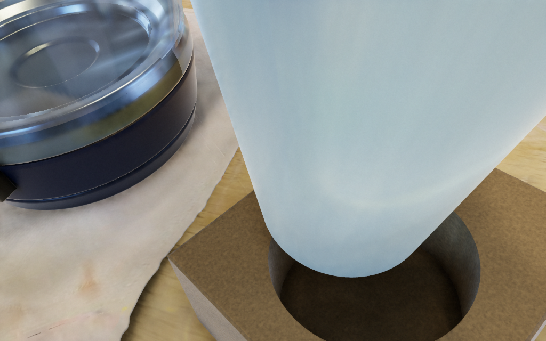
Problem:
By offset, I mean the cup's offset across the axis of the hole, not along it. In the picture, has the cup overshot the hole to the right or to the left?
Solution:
It has overshot to the left.
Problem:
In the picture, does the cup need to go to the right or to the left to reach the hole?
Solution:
It needs to go to the right.
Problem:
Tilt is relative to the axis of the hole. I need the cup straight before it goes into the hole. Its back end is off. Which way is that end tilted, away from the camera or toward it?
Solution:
Toward the camera.
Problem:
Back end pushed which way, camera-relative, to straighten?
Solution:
Away from the camera.
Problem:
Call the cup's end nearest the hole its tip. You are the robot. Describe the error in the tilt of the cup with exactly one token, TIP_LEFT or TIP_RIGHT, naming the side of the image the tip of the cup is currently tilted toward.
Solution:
TIP_LEFT
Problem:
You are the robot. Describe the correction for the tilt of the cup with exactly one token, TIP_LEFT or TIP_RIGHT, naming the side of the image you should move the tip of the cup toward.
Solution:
TIP_RIGHT
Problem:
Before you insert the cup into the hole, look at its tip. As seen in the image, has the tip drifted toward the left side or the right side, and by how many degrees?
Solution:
The left side, 7 degrees
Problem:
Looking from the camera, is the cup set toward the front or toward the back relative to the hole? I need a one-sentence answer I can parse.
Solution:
It is set toward the back.
